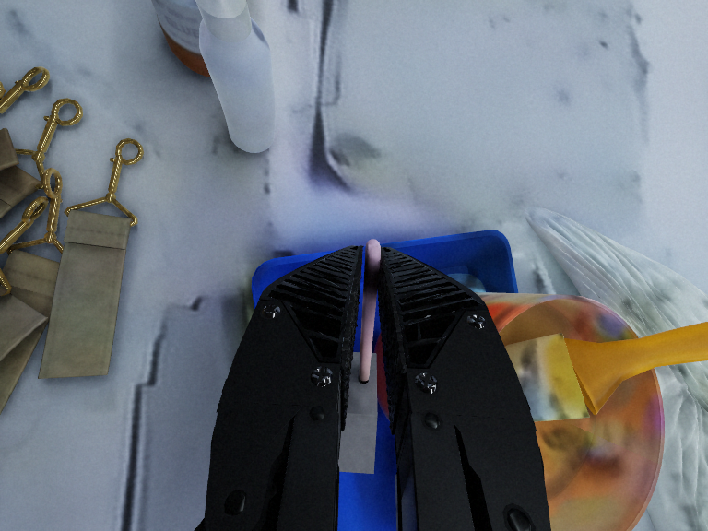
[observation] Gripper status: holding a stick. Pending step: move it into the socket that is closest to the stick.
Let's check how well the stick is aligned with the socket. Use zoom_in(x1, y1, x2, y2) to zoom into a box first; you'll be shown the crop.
zoom_in(300, 290, 420, 410)
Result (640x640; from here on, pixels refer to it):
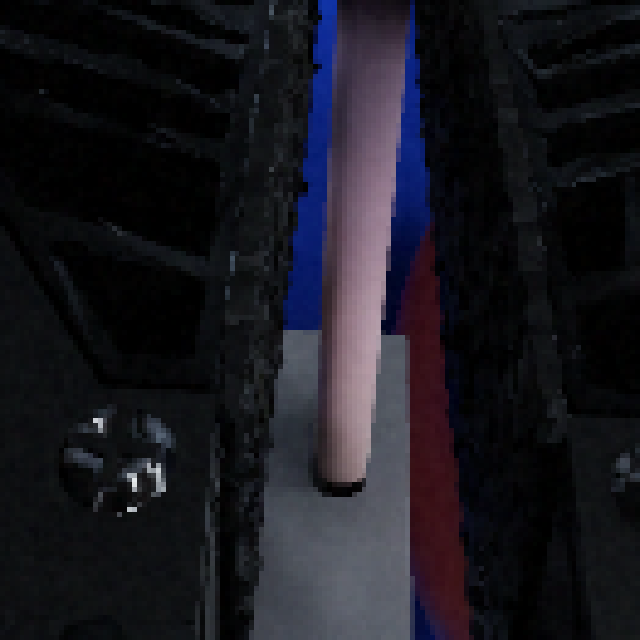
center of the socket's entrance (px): (337, 448)
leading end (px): (341, 439)
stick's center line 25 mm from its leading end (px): (352, 295)
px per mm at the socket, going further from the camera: 7.4
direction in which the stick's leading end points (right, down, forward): [-0.02, 0.78, 0.63]
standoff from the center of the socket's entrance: 3.1 mm
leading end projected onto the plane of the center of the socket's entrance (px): (341, 460)
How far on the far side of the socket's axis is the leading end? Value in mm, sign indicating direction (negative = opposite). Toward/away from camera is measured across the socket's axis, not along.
-1.6
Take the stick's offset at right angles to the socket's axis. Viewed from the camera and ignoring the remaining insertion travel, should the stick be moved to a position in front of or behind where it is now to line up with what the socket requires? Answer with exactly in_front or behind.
behind
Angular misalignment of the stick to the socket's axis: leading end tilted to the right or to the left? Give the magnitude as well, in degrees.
1° left
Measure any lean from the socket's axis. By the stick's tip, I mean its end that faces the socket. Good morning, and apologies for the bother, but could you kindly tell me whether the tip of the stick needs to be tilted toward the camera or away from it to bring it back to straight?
Toward
